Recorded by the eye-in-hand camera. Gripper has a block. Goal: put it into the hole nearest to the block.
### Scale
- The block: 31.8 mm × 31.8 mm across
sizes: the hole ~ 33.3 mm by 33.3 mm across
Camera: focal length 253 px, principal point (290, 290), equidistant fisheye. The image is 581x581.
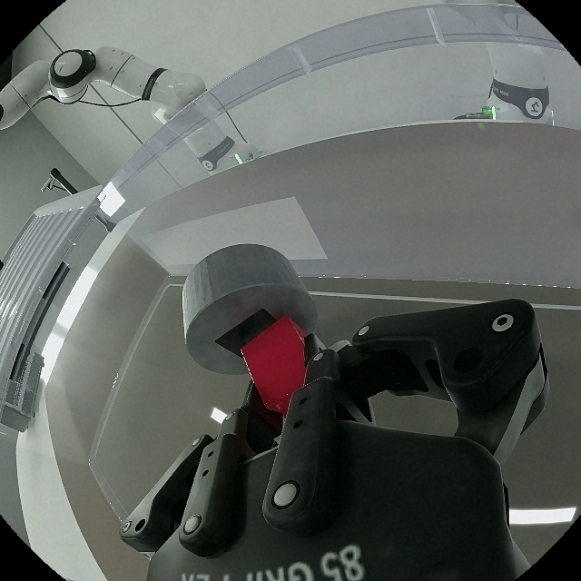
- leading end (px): (277, 342)
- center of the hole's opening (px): (255, 338)
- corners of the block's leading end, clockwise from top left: (239, 349), (285, 314), (310, 336), (270, 365)
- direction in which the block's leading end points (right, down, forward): [-0.40, -0.61, 0.68]
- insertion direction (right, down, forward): [-0.34, -0.64, 0.69]
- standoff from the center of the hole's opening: 4.0 mm
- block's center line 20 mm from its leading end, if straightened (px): (289, 371)
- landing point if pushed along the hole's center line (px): (275, 337)

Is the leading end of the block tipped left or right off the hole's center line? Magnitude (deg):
left, 4 degrees

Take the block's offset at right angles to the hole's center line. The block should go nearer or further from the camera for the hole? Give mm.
Nearer, 6.0 mm.

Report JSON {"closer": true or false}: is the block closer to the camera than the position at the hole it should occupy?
{"closer": false}

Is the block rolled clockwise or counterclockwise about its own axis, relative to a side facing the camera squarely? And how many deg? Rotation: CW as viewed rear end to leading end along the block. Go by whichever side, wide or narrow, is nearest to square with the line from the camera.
counterclockwise, 17 degrees
